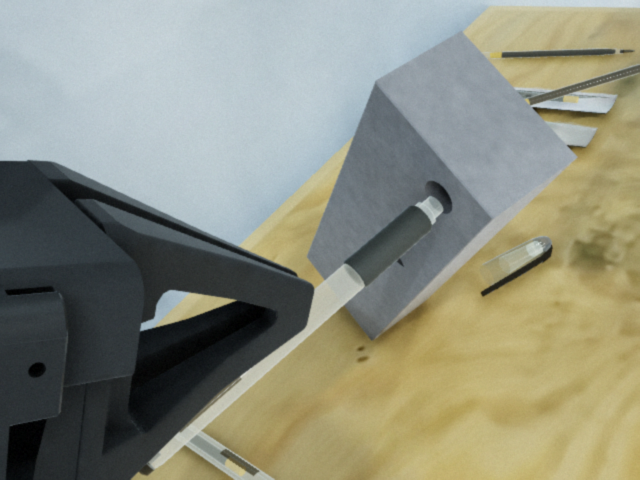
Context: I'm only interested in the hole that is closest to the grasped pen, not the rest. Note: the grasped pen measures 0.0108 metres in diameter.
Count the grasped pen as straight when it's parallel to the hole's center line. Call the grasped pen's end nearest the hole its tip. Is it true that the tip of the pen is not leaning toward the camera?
No
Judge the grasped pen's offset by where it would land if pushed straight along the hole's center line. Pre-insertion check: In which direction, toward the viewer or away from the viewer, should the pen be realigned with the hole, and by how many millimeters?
Away from the viewer, 1.0 mm
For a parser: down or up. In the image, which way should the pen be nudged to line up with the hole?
up
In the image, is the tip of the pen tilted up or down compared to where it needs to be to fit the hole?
up
